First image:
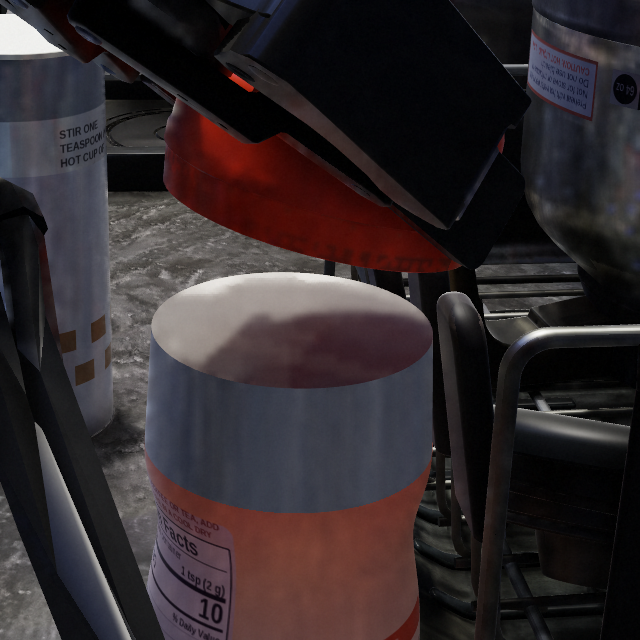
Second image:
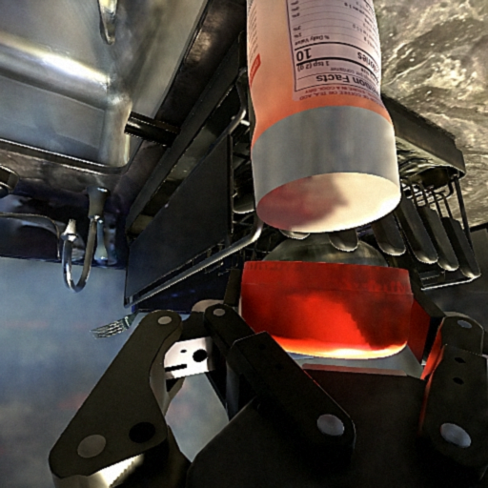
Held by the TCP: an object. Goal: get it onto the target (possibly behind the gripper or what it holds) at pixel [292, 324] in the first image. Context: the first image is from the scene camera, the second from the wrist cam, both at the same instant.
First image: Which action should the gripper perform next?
Swing the object's rear end 12.2° left and 5.3° toward the camera, pivoting on its leading end. Move the object 5 mm left. Then guide it straight on.
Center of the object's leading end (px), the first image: [317, 214]
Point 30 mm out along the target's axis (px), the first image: [297, 203]
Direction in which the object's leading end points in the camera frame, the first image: [-0.25, 0.92, 0.31]
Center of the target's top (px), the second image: [325, 208]
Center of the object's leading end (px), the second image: [321, 266]
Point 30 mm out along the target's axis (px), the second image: [330, 269]
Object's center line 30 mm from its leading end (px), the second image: [319, 332]
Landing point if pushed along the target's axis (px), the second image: [316, 212]
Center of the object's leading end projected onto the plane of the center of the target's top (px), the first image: [313, 325]
